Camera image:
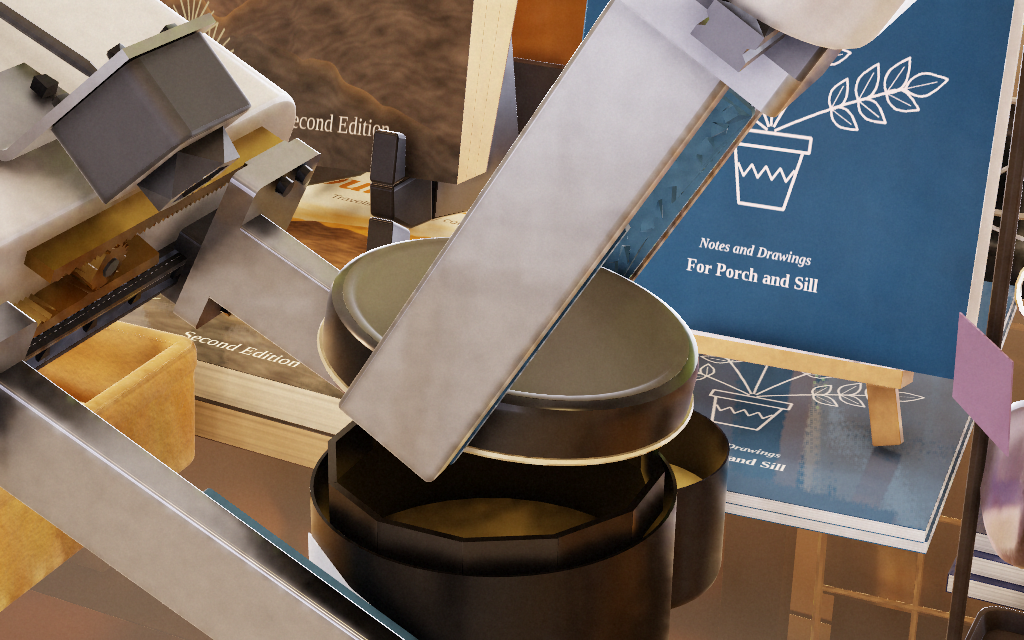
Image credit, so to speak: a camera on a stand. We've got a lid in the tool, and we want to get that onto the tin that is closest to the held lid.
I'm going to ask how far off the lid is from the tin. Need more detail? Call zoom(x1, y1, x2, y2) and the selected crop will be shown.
zoom(210, 10, 840, 640)
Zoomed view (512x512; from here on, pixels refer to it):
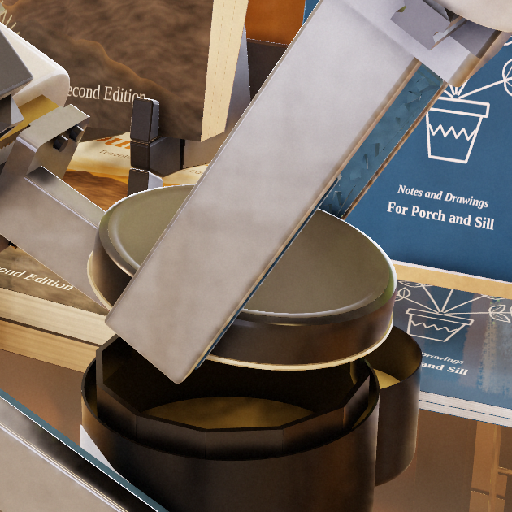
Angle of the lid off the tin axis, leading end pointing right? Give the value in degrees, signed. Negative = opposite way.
-9
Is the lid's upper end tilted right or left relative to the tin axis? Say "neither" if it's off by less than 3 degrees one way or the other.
right
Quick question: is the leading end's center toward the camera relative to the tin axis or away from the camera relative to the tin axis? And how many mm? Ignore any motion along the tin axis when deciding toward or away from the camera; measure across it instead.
away, 11.0 mm
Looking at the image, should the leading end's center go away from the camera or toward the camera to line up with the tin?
toward
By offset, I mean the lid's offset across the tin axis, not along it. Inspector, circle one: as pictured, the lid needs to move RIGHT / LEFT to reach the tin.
Left
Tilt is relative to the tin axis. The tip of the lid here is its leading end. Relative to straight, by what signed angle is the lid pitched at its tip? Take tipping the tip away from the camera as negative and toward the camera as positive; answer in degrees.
-2°
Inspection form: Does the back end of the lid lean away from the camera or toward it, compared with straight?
The back end leans 2° toward the camera.
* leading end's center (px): (240, 289)
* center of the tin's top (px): (230, 361)
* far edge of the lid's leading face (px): (242, 224)
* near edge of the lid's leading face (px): (239, 367)
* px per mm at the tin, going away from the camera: 2.2
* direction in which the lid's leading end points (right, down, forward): [-0.18, 0.89, 0.43]
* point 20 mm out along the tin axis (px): (231, 276)
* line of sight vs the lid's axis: 63 degrees
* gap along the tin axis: 12.0 mm
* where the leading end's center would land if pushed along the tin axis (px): (240, 338)
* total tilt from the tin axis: 10 degrees
